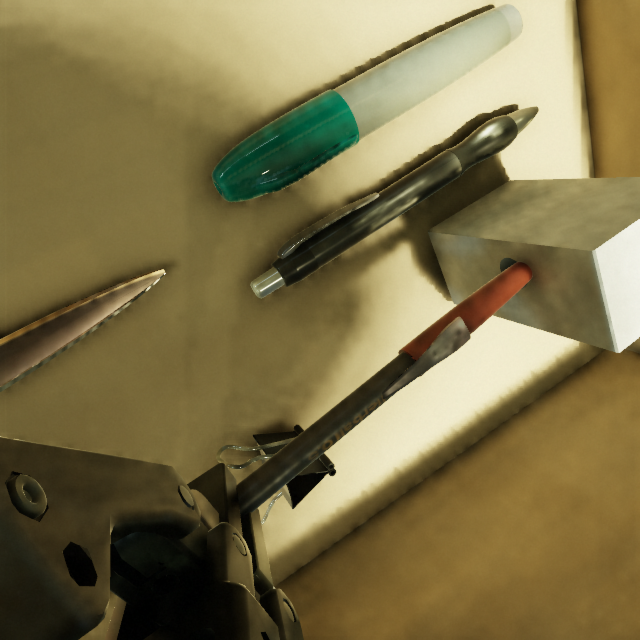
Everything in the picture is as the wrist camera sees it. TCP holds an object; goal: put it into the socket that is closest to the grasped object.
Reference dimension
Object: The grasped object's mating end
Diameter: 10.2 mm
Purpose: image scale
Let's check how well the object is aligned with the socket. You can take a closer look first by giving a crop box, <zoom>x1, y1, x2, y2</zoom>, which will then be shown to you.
<zoom>420, 210, 580, 370</zoom>
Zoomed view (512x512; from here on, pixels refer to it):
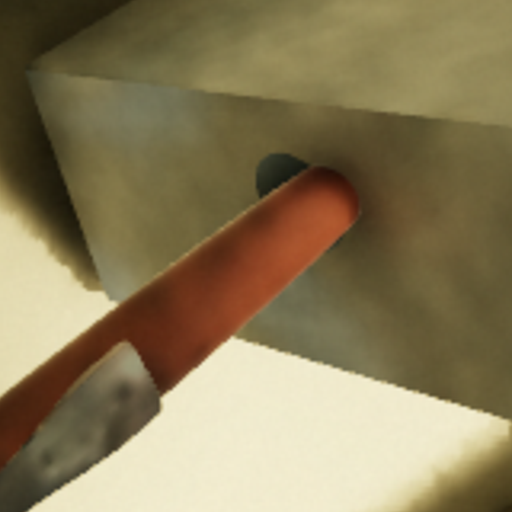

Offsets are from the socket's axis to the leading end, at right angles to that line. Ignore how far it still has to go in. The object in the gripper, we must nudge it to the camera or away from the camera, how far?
Away from the camera, 7.5 mm.

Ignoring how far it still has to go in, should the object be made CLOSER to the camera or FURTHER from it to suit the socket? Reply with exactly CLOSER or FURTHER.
FURTHER

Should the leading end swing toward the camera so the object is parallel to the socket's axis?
Yes

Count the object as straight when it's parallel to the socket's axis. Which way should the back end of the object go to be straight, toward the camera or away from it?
Away from the camera, by 2°.
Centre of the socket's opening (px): [298, 202]
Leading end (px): [333, 192]
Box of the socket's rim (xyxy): [255, 152, 343, 252]
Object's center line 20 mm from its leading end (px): [209, 294]
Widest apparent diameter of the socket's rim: 115 px
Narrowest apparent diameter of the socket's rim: 67 px
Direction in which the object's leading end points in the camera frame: [0.77, -0.57, 0.29]
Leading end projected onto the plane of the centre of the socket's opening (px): [338, 189]
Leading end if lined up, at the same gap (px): [293, 206]
